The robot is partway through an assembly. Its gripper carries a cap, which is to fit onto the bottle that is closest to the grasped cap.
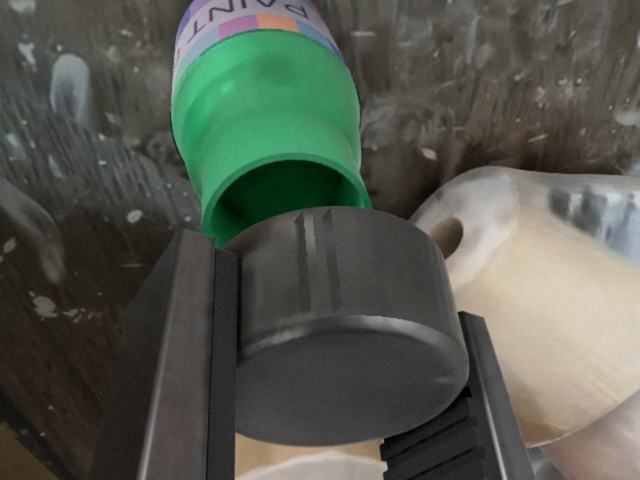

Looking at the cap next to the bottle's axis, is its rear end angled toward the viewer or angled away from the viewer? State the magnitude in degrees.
away, 11°

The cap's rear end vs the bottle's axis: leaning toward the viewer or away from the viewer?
away

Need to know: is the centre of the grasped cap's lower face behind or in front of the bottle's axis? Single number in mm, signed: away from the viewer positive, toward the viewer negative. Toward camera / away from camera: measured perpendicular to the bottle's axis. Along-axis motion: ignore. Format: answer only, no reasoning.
2

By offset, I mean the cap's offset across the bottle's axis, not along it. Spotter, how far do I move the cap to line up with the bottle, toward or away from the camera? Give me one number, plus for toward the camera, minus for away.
+2 mm

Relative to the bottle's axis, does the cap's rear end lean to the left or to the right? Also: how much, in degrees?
left, 6°

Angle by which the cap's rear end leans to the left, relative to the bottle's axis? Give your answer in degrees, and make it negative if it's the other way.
6

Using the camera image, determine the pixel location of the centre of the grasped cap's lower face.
(325, 288)

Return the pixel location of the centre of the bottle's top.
(289, 228)

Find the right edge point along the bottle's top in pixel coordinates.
(373, 209)

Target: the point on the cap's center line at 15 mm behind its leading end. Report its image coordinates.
(334, 380)

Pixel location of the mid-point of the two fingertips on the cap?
(314, 320)

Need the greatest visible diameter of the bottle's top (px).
173 px

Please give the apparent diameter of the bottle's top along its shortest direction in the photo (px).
138 px

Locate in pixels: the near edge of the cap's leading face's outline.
(305, 206)

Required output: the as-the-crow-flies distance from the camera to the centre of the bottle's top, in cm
10.1 cm

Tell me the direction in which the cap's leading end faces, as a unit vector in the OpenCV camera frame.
[-0.08, -0.76, 0.65]

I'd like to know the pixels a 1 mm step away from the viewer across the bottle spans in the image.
4.9

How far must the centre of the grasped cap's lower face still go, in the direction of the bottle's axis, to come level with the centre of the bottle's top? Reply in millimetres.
14 mm

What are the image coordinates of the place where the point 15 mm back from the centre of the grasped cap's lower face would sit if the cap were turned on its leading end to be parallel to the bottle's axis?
(344, 365)

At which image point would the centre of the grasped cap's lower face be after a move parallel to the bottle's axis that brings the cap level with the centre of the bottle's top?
(311, 231)
